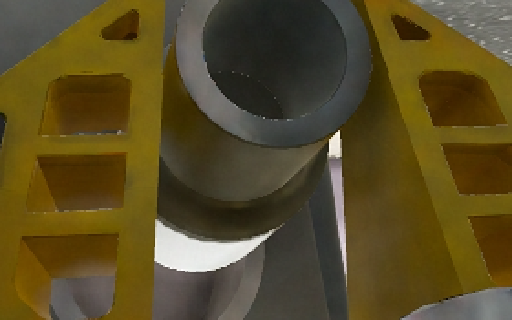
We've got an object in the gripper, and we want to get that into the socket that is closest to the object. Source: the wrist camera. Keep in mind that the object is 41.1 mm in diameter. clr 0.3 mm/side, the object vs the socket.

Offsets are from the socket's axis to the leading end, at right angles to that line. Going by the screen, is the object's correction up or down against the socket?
The correction is down on the screen.

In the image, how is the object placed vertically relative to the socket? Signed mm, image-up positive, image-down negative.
+15.0 mm

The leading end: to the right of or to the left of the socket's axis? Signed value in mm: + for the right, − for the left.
+7.8

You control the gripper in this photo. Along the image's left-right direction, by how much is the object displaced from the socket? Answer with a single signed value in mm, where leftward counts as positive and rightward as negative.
-7.8 mm
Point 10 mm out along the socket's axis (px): [165, 236]
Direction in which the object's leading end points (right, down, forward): [-0.24, 0.48, 0.84]
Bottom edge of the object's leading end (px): [191, 272]

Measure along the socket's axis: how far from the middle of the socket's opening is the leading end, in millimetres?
Unclear from nearly end-on: roughly 0 to 9 mm. A look from the side would help.
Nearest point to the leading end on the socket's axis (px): [159, 243]
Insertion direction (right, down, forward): [-0.30, 0.49, 0.82]
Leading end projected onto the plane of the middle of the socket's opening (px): [195, 182]

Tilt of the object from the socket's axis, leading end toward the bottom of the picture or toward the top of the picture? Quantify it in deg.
Up, 1.8°
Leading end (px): [197, 180]
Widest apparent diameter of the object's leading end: 175 px
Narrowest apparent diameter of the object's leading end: 172 px
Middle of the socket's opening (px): [157, 245]

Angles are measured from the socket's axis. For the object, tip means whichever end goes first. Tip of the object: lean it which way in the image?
Left
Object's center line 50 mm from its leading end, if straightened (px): [250, 110]
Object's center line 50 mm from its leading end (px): [235, 116]
